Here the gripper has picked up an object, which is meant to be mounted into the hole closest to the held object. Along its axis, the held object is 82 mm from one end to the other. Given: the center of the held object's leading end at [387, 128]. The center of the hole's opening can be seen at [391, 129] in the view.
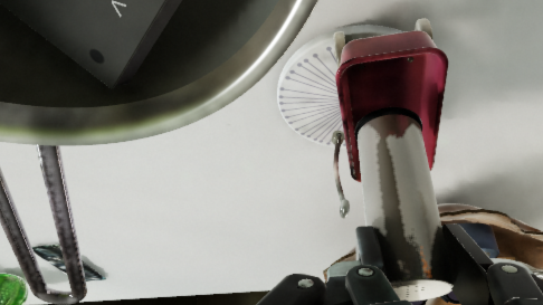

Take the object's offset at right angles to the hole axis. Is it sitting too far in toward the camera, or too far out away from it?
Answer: Too far in toward the camera
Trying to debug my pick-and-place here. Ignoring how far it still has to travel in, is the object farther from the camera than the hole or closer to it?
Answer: Closer
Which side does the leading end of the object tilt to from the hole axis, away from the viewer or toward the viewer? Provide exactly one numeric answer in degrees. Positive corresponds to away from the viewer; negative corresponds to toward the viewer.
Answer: -1.3
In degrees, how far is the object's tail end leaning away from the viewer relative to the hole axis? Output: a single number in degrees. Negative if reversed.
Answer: 1.3
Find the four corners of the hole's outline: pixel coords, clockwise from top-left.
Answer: [338, 66], [445, 51], [429, 174], [356, 182]
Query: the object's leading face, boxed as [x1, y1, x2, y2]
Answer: [354, 106, 421, 147]
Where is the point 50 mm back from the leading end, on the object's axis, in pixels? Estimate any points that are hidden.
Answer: [401, 217]
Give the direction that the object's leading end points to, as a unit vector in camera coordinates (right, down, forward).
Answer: [-0.02, -0.83, 0.56]
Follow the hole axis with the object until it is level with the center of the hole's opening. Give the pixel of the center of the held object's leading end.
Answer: [387, 123]
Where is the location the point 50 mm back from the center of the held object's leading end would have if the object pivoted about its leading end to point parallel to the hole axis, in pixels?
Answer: [402, 216]
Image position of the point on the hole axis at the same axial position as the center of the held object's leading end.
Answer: [392, 134]
